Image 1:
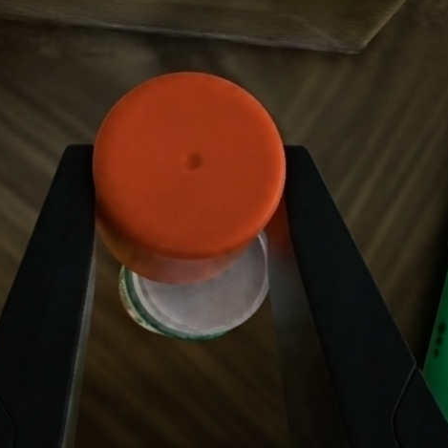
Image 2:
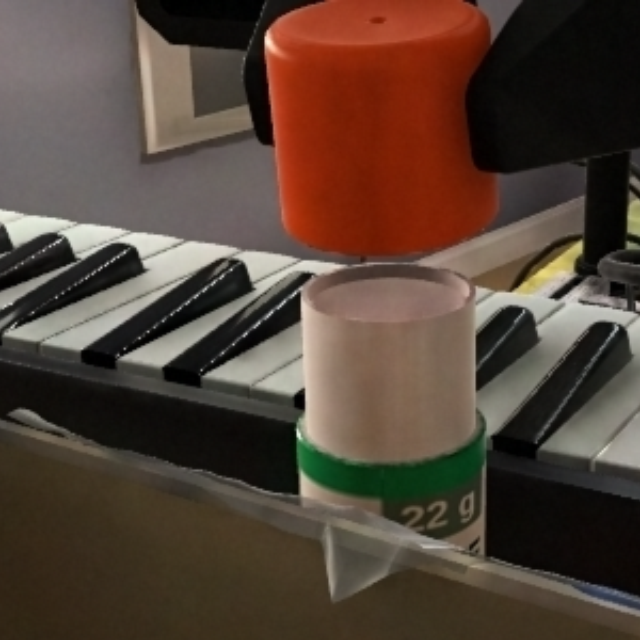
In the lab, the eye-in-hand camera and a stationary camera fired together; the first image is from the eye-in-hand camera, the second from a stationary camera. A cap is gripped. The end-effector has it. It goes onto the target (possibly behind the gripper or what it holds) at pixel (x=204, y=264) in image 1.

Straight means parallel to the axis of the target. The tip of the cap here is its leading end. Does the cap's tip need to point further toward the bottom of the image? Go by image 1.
No
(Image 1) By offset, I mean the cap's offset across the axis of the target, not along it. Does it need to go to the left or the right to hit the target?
right
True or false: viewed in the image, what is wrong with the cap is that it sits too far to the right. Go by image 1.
False
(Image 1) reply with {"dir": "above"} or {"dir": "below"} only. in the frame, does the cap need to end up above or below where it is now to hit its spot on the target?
{"dir": "below"}
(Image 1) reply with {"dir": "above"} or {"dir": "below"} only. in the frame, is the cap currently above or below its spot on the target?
{"dir": "above"}
